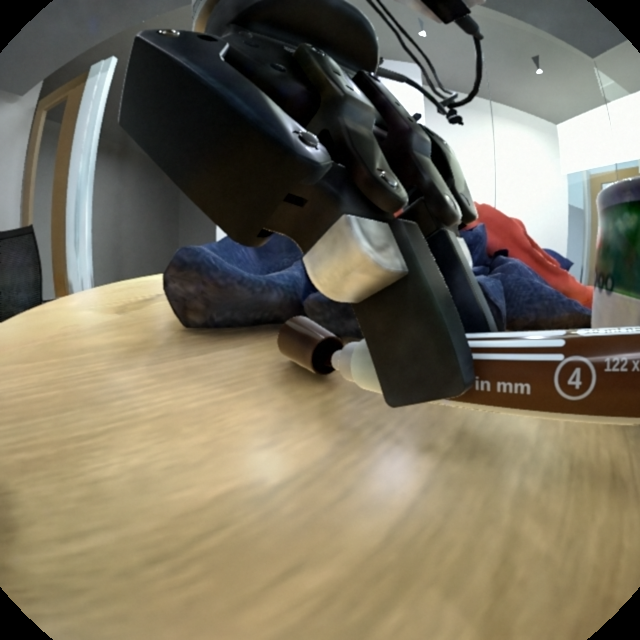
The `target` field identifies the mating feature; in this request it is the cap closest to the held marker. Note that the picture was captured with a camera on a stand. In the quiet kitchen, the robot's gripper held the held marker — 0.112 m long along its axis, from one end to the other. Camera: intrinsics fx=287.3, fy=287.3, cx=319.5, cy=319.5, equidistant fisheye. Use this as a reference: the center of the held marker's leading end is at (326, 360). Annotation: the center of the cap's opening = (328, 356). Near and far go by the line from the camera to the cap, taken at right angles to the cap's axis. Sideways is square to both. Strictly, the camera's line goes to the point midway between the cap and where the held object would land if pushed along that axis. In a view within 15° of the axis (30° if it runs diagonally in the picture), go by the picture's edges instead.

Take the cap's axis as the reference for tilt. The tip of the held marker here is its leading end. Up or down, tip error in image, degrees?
Down 15°
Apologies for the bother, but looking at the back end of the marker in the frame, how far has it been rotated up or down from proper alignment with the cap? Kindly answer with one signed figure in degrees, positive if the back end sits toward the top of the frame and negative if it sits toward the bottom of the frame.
+15°
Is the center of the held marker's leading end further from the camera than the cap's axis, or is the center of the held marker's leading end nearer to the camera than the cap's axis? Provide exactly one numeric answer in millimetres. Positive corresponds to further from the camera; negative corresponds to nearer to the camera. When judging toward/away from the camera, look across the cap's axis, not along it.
-1
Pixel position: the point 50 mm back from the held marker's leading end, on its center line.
(457, 372)
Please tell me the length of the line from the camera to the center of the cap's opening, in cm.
10.4 cm
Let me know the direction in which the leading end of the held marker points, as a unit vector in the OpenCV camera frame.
[-0.60, 0.04, 0.80]
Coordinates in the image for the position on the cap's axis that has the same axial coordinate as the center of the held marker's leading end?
(331, 357)
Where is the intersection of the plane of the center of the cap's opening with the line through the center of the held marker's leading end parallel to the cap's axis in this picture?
(323, 358)
